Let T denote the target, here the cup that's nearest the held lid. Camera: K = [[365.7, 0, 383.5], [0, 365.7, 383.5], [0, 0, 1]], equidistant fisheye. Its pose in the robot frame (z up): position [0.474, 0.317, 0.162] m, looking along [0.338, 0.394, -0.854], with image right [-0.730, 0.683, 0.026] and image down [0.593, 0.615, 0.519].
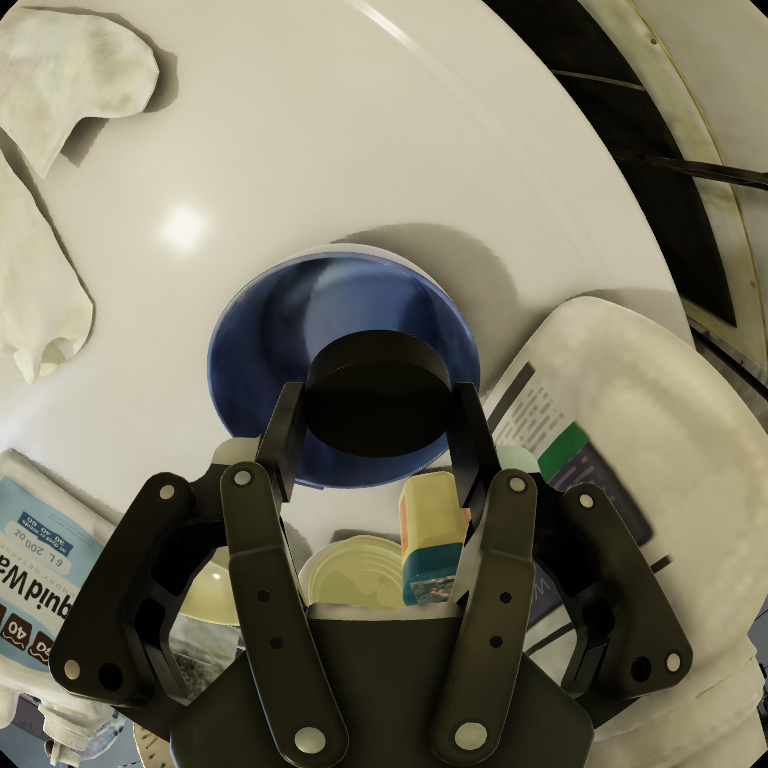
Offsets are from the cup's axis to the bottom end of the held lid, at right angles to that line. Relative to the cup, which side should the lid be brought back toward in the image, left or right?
Left

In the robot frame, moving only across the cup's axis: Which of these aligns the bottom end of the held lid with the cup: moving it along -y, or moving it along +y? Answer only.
-y

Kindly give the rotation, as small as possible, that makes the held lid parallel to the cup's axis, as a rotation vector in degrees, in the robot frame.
[10, -10, 0]

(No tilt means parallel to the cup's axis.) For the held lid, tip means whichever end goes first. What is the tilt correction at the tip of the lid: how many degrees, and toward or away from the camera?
14.5° away from the camera

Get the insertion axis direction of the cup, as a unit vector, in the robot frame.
[0.00, 0.00, -1.00]

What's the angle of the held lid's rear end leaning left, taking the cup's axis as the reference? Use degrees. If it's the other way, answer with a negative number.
-1.1

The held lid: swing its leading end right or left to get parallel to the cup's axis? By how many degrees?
right, 1.1°

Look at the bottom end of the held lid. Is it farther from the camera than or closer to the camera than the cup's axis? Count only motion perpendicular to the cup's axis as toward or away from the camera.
closer

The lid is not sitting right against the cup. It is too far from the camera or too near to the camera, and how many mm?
Too near to the camera, by 8 mm.

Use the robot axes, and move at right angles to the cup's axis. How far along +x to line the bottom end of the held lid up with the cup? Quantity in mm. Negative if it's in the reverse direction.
15

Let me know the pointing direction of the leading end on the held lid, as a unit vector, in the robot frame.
[-0.17, -0.18, -0.97]
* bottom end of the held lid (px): (378, 385)
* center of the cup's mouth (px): (340, 393)
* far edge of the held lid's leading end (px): (372, 428)
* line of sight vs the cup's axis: 33.1°
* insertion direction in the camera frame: [-0.03, -0.52, 0.85]
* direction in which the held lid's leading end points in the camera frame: [-0.02, -0.72, 0.70]
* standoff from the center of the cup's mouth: 6 mm
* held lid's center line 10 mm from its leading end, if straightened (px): (378, 401)
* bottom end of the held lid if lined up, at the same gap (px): (338, 403)
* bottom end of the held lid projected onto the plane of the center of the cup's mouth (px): (377, 376)
